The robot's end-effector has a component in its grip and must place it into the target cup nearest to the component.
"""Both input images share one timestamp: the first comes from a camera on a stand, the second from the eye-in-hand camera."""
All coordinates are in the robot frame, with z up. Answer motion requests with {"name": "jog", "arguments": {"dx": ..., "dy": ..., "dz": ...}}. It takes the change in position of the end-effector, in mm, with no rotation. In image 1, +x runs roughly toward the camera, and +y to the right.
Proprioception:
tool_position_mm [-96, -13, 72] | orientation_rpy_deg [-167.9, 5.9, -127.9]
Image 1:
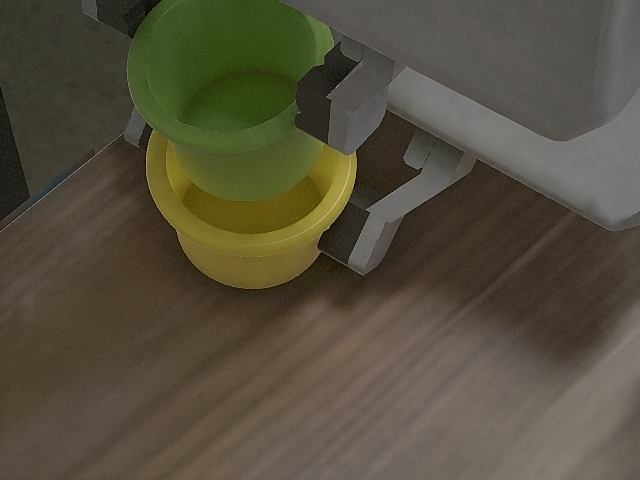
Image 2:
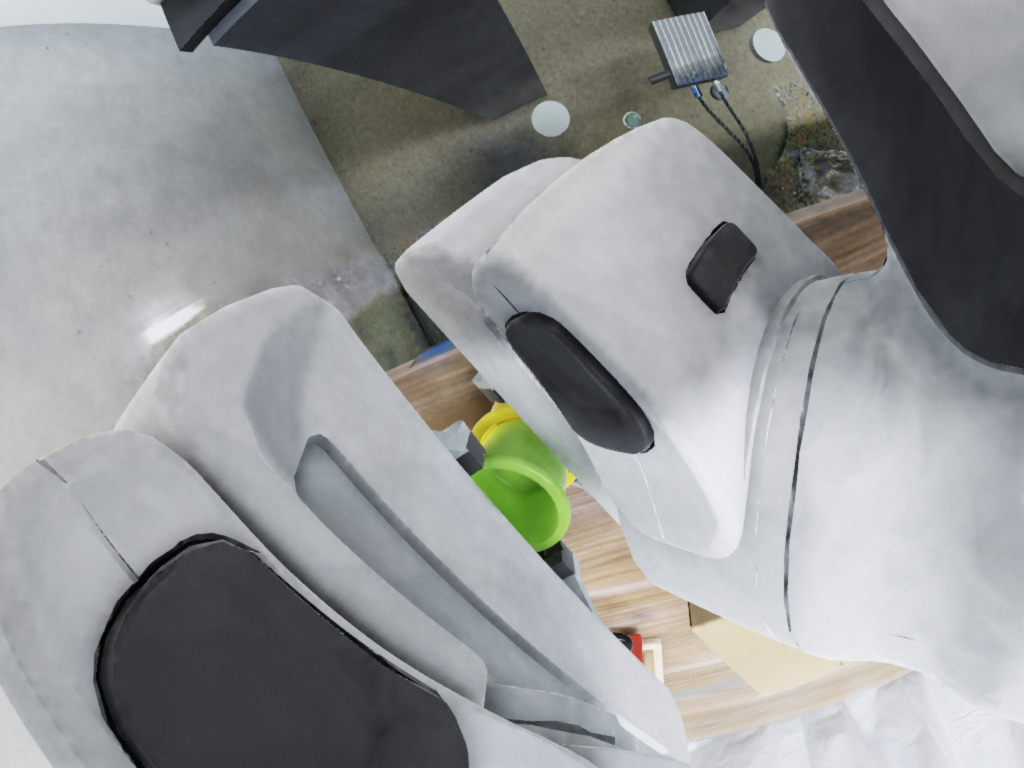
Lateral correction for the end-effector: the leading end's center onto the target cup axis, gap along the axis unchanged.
{"name": "jog", "arguments": {"dx": 4, "dy": 0, "dz": 0}}

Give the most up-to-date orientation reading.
[-167.9, 5.9, -127.9]

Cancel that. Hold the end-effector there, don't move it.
{"name": "jog", "arguments": {"dx": 0, "dy": 0, "dz": 0}}
